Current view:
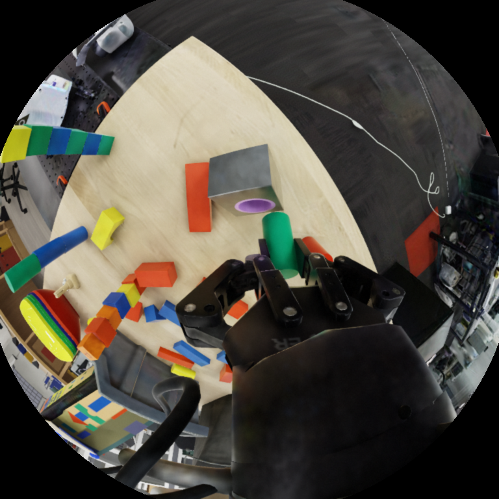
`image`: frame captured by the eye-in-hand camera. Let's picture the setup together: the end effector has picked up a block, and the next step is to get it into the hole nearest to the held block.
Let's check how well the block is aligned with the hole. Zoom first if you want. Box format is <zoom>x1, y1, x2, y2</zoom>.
<zoom>210, 180, 330, 300</zoom>
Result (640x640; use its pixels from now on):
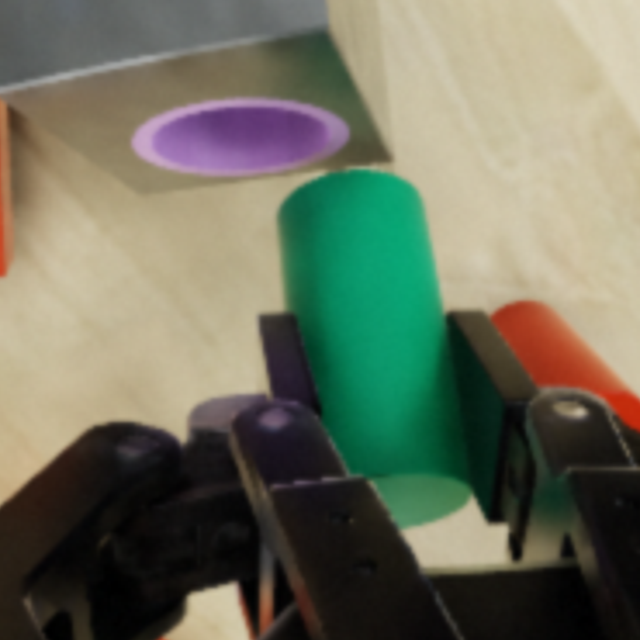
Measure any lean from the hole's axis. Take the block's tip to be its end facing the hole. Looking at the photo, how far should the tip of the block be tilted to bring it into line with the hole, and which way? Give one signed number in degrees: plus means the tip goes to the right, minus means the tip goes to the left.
2°
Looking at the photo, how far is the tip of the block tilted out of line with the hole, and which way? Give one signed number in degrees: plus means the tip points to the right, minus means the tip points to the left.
-2°
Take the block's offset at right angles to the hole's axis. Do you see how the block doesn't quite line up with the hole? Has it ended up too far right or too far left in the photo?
It's ended up too far right.
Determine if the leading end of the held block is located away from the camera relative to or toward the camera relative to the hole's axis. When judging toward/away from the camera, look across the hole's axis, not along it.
Away
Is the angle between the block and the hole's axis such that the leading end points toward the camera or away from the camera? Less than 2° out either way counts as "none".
Away
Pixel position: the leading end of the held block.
[350, 215]
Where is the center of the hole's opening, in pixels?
[240, 140]
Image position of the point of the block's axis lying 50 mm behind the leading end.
[380, 453]
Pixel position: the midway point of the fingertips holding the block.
[368, 361]
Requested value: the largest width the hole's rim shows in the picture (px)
180 px
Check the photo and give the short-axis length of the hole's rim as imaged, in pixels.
63 px
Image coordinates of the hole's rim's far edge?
[247, 169]
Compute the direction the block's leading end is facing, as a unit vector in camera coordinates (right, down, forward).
[-0.03, -0.89, 0.46]
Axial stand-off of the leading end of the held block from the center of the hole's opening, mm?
9 mm
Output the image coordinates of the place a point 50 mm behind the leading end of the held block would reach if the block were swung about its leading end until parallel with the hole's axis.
[365, 474]
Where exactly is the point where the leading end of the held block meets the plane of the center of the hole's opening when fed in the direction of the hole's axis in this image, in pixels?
[346, 170]
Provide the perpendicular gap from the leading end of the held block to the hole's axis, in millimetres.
28 mm
